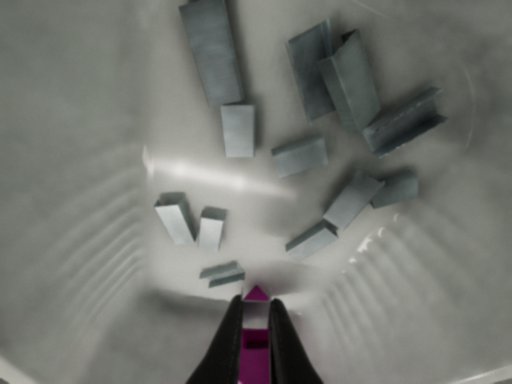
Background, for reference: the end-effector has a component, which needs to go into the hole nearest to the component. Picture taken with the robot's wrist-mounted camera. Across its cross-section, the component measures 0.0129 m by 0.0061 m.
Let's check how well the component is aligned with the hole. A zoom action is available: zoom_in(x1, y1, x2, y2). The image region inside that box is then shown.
zoom_in(210, 280, 310, 380)
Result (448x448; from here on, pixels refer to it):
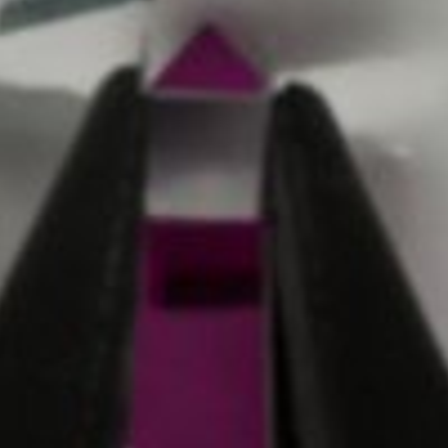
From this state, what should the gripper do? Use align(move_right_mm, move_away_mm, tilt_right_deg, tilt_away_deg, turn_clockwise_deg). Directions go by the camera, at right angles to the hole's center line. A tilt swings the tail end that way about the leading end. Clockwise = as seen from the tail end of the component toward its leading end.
align(-1.5, 3.2, -5, 2, -1)
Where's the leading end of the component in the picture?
[202, 187]
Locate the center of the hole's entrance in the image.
[206, 265]
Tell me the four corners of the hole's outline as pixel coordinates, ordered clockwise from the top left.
[149, 227], [262, 224], [266, 306], [145, 308]
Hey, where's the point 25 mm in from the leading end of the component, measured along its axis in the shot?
[207, 82]
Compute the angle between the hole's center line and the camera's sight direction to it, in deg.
18°
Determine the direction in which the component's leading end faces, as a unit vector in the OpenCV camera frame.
[-0.02, 0.81, 0.59]
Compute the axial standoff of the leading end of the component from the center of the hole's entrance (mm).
32 mm
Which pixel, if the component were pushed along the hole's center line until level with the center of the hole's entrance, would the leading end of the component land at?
[222, 289]
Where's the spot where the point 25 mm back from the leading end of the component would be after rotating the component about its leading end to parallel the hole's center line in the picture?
[182, 78]
